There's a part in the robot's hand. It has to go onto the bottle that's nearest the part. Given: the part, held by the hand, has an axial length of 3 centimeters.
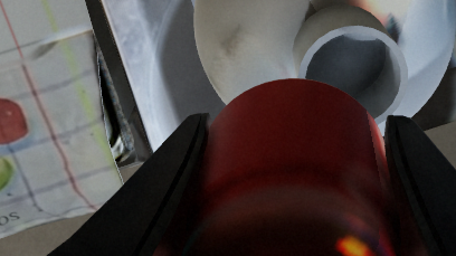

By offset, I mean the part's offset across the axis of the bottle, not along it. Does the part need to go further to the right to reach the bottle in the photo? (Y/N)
Y
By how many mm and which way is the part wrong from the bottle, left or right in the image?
13.6 mm left
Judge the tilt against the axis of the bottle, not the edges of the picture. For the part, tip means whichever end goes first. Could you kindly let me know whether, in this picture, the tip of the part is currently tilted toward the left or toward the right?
The tip is tilted toward the right.
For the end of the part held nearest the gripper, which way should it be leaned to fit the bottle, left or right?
right
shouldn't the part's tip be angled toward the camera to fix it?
no
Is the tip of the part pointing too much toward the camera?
Yes
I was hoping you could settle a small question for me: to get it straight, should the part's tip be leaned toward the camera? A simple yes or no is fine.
No
